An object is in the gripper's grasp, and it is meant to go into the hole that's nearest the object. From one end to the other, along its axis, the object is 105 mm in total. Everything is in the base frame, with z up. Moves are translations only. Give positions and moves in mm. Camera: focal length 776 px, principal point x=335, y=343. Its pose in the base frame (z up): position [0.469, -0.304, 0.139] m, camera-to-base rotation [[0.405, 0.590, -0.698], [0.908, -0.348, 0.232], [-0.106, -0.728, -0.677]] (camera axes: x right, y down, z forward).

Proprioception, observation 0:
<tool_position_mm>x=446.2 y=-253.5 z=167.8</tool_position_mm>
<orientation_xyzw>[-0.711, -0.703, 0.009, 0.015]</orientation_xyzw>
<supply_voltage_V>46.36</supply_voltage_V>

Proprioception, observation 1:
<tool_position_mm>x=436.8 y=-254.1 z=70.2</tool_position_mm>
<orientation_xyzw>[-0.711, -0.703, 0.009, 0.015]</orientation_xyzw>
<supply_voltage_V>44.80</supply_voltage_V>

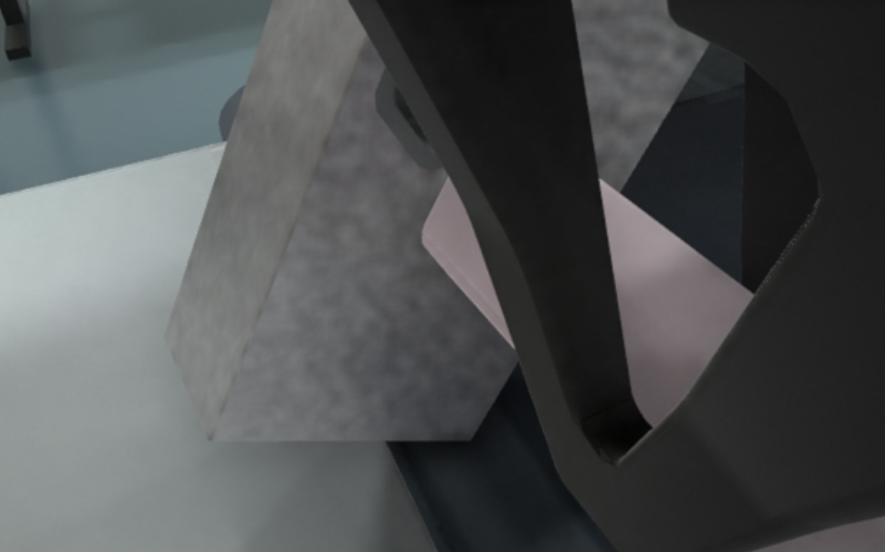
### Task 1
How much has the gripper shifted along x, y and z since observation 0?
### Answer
x=-9.4 y=-0.6 z=-97.6
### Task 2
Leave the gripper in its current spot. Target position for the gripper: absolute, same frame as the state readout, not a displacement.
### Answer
x=436.8 y=-254.1 z=70.2
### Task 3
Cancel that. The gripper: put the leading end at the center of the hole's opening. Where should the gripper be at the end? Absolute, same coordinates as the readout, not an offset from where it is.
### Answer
x=415.2 y=-244.2 z=78.2
